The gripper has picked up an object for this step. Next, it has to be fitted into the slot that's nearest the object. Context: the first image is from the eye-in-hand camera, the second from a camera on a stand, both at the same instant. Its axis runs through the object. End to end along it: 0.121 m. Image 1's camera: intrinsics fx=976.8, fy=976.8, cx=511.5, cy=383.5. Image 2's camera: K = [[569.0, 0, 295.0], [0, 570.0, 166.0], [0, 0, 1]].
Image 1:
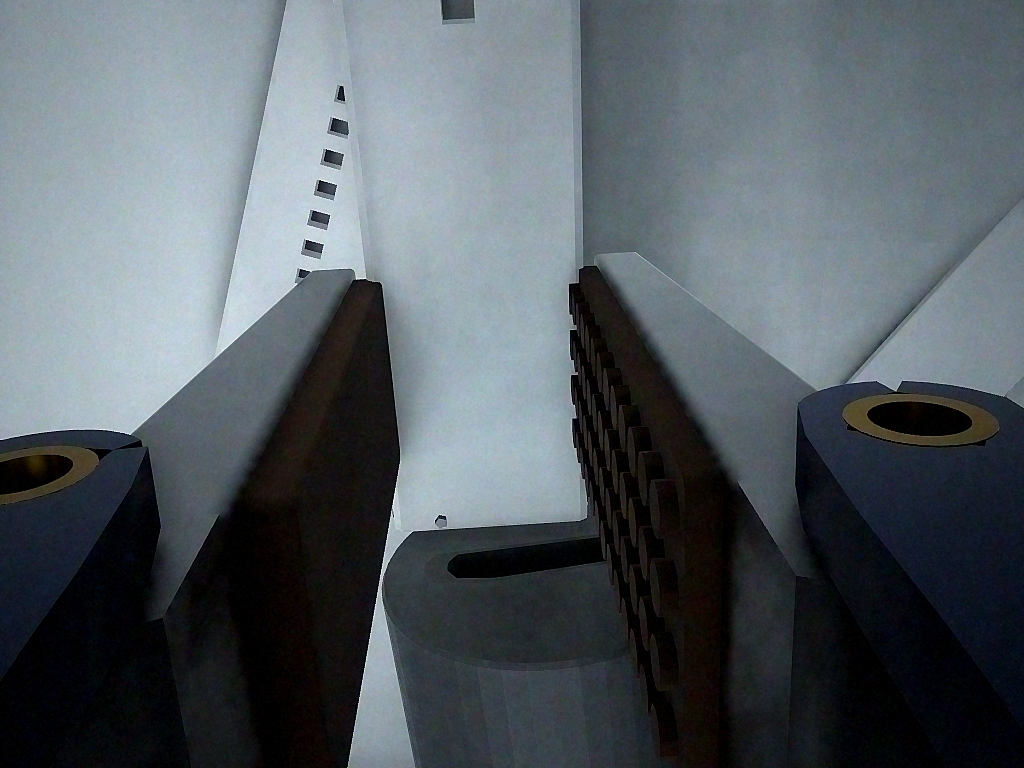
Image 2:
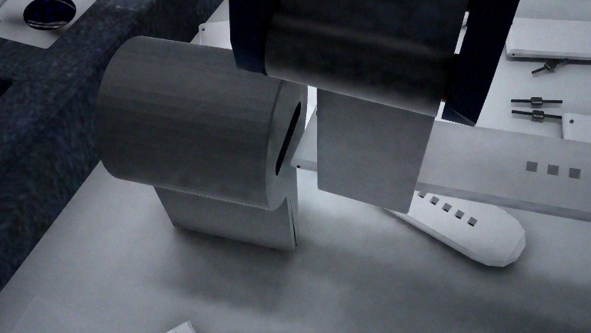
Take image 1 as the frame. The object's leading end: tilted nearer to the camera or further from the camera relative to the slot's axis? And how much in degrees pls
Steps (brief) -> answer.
If it were straight, the object would be seen about 61° from end-on
It's seen about 55° from end-on
Its tail end leans 61 - 55 = 6° nearer to the camera, so its leading end points further from the camera
Answer: further, 6 deg

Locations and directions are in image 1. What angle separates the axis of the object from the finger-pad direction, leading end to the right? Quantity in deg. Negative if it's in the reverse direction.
0

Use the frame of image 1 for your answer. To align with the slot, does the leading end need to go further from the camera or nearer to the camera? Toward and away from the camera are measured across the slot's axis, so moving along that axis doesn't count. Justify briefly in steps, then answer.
Image 1: leading end at [491, 522], slot at [550, 556]
Image 2: leading end at [304, 133], slot at [288, 136]
Let g be the gap along the axis, d the offset away from image 1's camera, and s the offset to the right in image 1
s ≈ -6.0 mm
In image 1 it looks 4.6 mm out along the axis: 0.85 g + 0.52 d + 0.02 s = 4.6
In image 2 it looks -1.4 mm across the axis (down is positive): 0.62 d + 0.79 s = -1.4
Solving: g = 2.3 mm, d = 5.4 mm
Answer: nearer

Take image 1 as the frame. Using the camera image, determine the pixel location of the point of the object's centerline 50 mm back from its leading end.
[461, 66]

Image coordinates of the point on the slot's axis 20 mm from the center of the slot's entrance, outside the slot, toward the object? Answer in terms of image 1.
[529, 388]

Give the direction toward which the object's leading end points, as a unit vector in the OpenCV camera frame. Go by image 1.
[0.04, 0.89, 0.45]

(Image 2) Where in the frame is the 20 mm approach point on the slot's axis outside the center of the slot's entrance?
[369, 150]

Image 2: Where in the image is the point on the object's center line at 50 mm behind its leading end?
[507, 166]

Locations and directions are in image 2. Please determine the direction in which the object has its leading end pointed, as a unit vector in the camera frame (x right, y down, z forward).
[-0.93, -0.17, 0.32]

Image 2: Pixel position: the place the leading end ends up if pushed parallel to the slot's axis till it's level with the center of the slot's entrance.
[296, 131]

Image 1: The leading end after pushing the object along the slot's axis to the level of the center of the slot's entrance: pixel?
[494, 539]
